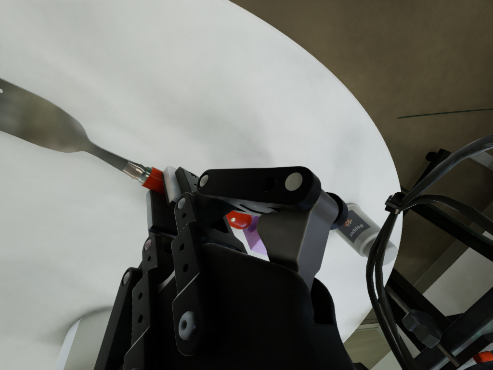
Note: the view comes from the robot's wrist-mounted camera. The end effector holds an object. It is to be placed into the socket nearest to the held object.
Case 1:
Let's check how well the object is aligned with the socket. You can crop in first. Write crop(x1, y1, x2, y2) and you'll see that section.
crop(190, 170, 290, 270)
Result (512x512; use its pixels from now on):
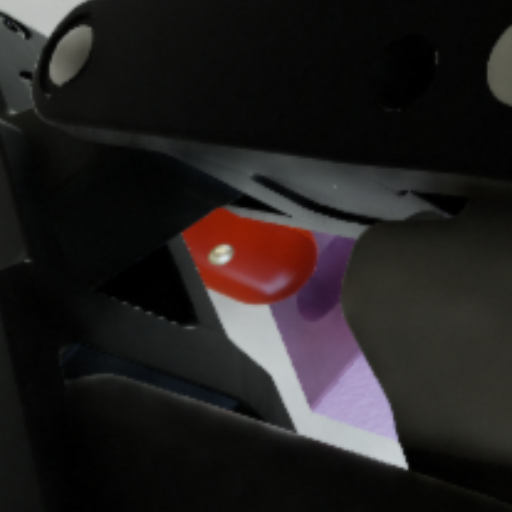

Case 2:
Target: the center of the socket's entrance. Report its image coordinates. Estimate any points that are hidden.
[335, 270]

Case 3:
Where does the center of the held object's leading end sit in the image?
[303, 275]

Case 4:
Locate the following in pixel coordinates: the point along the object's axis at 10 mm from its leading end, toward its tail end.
[260, 255]

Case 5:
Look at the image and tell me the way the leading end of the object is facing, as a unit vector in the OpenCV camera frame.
[0.71, 0.42, 0.56]

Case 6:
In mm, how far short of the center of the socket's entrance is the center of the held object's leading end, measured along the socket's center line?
2.4 mm

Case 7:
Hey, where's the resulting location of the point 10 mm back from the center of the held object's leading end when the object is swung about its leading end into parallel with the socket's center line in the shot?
[257, 255]

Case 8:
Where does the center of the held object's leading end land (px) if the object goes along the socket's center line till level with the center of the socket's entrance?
[314, 279]

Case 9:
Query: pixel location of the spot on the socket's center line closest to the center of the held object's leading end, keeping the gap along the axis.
[324, 266]

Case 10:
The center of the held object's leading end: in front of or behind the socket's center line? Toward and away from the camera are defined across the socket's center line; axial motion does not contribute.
behind

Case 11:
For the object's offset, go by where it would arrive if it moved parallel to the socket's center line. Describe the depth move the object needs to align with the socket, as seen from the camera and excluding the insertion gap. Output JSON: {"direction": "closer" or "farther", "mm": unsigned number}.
{"direction": "closer", "mm": 4.4}

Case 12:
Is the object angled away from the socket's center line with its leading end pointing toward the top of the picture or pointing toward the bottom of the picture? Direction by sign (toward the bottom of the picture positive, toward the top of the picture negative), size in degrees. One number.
1.2

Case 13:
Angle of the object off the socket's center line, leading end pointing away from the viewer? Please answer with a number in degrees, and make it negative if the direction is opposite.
3.8
